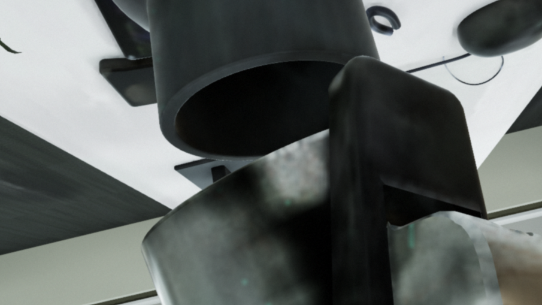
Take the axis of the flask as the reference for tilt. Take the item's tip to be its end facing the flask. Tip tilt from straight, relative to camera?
6° toward the camera.

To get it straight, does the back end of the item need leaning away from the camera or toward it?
Toward the camera

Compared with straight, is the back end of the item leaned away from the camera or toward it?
Away from the camera

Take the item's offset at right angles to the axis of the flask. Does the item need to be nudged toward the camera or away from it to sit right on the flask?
Away from it

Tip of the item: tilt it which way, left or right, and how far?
14° to the right

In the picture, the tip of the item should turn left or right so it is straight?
right

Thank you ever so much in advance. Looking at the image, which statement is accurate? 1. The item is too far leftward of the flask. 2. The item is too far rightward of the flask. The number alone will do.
1
